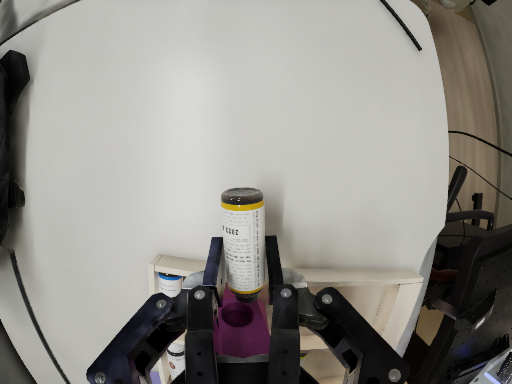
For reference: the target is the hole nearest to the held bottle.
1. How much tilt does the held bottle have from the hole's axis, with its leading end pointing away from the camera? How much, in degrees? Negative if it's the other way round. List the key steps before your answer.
If it were straight, the held bottle would be seen about 43° from end-on
It's seen about 50° from end-on
Its back end leans 50 - 43 = 7° away from the camera, so its leading end points towards the camera
So: -7
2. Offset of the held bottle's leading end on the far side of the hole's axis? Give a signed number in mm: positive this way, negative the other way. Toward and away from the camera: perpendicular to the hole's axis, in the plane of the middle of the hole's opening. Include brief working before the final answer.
Leading end at x=246, y=295, hole at x=237, y=314
Gap along the axis ≈ 28.3 mm
Pushed straight in, it lands at x=243, y=320
Its miss has a component of 5.3 px towards the camera
Scale that way ≈ 1.02 px/mm
Offset = 5.3 / 1.02 = 5.2 mm
So: -5.2
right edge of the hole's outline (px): x=253, y=316
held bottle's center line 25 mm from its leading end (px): x=245, y=263
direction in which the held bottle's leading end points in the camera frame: [0.02, 0.97, 0.25]
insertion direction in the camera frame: [-0.12, 0.92, 0.36]
